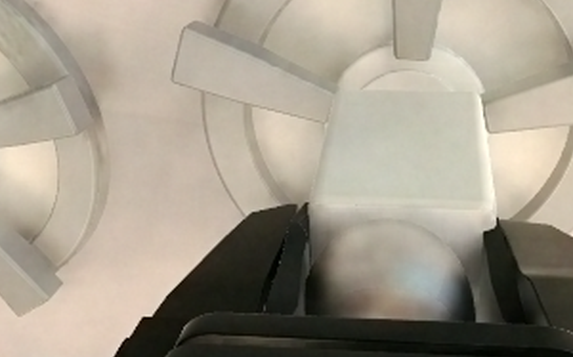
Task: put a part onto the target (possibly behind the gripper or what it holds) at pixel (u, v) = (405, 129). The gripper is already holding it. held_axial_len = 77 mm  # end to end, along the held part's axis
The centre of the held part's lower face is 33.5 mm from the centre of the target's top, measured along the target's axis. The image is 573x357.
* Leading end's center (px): (404, 158)
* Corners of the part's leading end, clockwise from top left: (333, 88), (481, 91), (470, 223), (335, 217)
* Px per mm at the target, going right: 3.4
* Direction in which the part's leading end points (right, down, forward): [0.14, -0.40, 0.91]
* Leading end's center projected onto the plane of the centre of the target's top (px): (405, 114)
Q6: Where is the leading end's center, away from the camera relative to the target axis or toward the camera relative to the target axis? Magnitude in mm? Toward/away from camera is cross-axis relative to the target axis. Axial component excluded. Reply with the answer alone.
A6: Toward, 4.7 mm
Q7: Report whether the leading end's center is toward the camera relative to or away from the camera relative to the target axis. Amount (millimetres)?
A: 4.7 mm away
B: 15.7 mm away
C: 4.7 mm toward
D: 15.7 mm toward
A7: C
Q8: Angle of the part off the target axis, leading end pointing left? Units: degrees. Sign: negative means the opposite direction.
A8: -0.3
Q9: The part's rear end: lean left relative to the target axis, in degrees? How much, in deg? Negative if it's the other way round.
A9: 0.3
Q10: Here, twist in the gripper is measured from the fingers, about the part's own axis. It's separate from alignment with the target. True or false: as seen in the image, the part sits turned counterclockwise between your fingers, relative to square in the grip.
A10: False
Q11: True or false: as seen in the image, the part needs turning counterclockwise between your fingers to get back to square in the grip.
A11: True
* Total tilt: 1.8°
